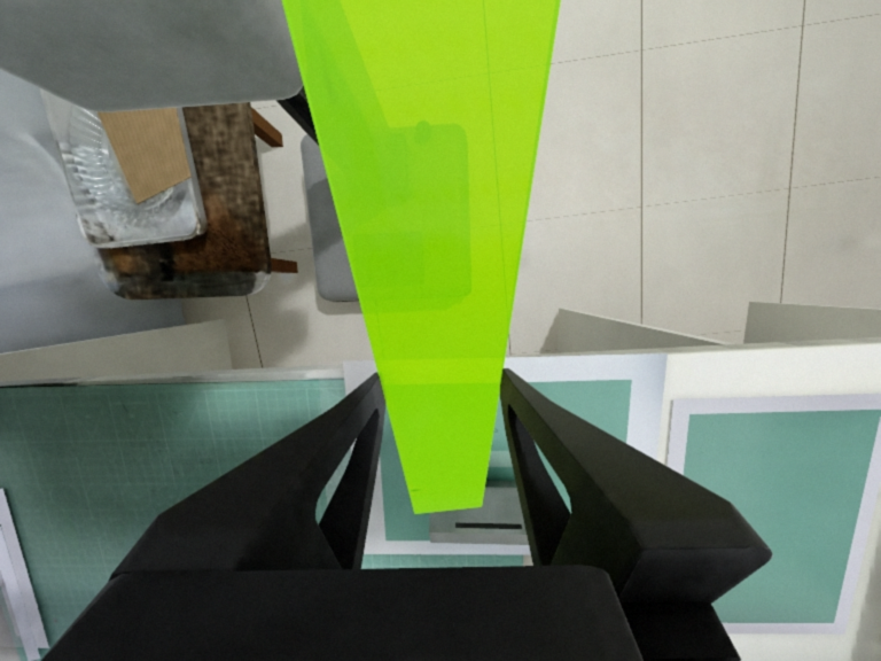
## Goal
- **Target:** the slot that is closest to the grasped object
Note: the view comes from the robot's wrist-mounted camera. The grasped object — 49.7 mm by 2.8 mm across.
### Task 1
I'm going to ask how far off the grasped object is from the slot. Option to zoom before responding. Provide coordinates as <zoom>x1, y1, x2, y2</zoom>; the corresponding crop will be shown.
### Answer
<zoom>360, 340, 600, 580</zoom>
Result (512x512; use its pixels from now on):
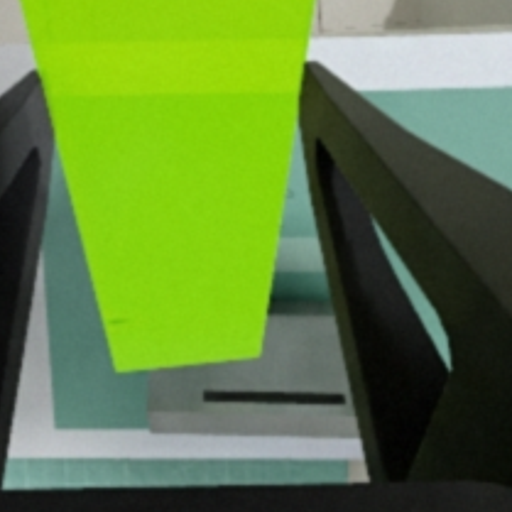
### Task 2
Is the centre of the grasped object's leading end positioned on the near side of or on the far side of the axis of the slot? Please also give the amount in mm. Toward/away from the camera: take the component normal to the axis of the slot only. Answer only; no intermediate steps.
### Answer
far side, 0.4 mm
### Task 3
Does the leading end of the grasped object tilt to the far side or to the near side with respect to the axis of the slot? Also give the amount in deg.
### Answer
near side, 1°
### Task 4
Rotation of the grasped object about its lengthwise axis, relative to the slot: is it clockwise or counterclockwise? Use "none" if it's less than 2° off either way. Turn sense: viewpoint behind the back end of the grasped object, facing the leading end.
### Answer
counterclockwise
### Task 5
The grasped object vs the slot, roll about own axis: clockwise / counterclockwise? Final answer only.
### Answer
counterclockwise
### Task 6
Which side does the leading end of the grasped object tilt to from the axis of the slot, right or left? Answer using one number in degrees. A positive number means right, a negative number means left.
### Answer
0
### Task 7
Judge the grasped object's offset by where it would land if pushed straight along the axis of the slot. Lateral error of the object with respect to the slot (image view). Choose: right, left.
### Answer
Left
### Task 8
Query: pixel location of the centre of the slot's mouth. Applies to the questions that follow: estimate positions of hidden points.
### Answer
[273, 397]
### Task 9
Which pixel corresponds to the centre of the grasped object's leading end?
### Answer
[187, 360]
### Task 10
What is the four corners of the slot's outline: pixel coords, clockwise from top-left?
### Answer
[203, 390], [344, 393], [346, 405], [203, 401]
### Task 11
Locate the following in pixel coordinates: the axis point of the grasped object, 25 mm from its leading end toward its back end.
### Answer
[186, 331]
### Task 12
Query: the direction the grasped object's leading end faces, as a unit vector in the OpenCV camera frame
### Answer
[0.03, 0.77, 0.63]
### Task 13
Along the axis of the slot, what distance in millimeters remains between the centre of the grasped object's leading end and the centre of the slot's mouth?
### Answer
Can't tell exactly at this size: roughly 13 to 40 mm. A closer look would help.
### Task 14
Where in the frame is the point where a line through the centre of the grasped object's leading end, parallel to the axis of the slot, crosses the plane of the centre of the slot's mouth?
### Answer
[188, 379]
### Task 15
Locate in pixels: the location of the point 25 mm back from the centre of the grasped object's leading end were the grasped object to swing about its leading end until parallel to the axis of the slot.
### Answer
[186, 332]
